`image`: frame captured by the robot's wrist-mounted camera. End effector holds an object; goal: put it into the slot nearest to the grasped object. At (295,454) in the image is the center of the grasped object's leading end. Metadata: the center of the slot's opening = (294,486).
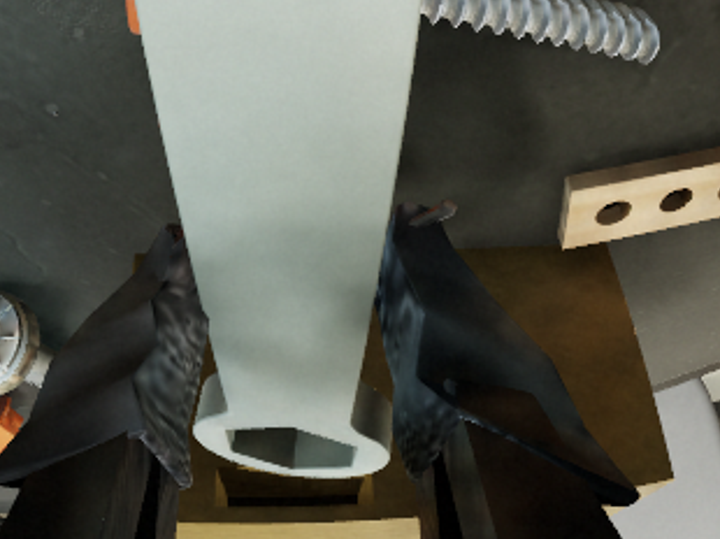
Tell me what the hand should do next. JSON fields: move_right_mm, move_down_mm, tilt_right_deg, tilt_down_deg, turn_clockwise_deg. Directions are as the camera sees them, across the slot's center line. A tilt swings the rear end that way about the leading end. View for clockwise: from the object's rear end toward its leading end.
{"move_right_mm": -0.1, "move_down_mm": 2.4, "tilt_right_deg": 1, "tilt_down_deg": 0, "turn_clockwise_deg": -10}
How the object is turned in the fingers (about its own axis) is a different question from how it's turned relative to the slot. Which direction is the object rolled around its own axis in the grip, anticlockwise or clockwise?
clockwise
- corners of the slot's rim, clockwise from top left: (215,466), (371,463), (373,503), (214,506)
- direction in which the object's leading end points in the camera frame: [0.03, 0.65, 0.76]
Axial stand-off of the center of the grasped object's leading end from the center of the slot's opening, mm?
Unclear from nearly end-on: about 15 to 33 mm. A side view would help.
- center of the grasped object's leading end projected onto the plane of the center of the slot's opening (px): (294,476)
